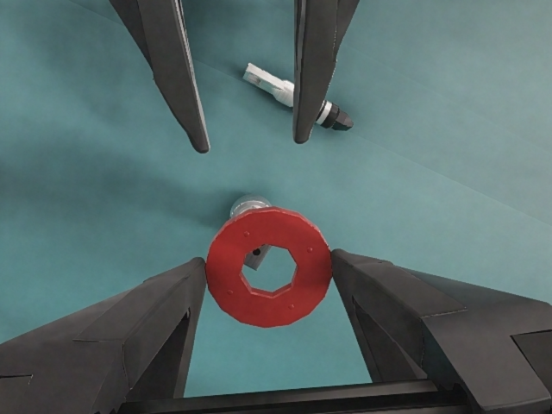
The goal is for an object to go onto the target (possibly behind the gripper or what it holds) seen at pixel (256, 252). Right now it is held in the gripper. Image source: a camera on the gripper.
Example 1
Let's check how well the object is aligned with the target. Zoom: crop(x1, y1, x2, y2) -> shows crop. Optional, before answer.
crop(160, 170, 340, 350)
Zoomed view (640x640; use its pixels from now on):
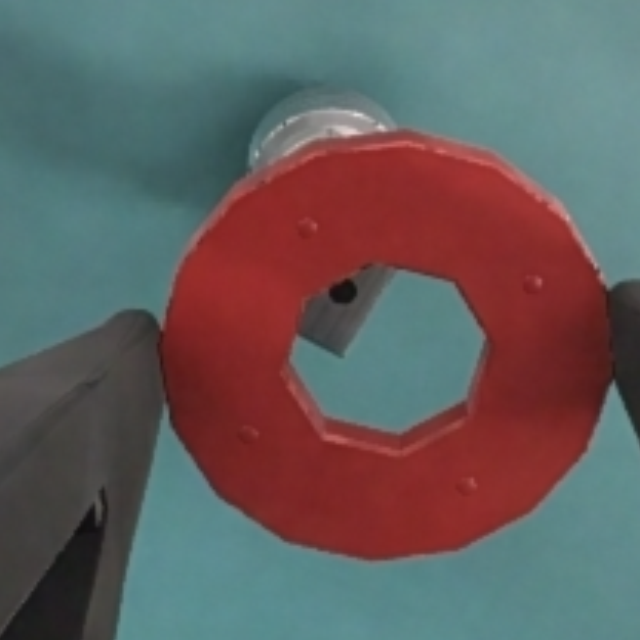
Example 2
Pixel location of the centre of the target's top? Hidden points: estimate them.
(342, 291)
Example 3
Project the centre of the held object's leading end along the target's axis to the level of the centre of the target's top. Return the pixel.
(377, 286)
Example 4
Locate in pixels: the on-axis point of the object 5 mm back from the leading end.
(388, 361)
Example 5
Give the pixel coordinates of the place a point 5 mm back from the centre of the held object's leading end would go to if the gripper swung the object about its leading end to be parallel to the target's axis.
(390, 359)
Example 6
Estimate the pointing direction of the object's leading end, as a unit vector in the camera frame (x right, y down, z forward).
[-0.05, -0.28, 0.96]
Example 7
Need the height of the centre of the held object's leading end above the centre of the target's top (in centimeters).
1.60 cm
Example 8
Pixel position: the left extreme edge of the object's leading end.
(164, 371)
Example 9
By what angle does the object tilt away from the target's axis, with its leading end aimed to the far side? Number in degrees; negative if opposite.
-2
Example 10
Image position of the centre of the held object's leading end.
(386, 340)
